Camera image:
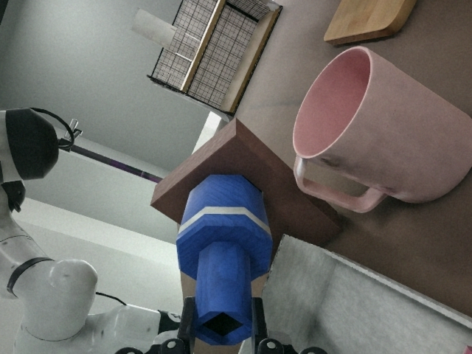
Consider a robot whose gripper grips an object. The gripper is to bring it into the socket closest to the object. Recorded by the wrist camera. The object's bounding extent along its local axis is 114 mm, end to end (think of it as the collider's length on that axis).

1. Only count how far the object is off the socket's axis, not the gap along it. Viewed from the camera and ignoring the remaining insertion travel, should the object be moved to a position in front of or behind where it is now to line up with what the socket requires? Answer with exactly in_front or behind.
behind
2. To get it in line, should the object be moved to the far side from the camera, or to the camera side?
To the far side from the camera, 3.3 mm.
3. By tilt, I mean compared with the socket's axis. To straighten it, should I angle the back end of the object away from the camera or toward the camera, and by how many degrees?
Away from the camera, 5 degrees
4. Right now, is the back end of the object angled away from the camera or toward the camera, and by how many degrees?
Toward the camera, 5 degrees
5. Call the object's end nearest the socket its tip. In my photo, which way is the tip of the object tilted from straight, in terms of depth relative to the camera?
Away from the camera
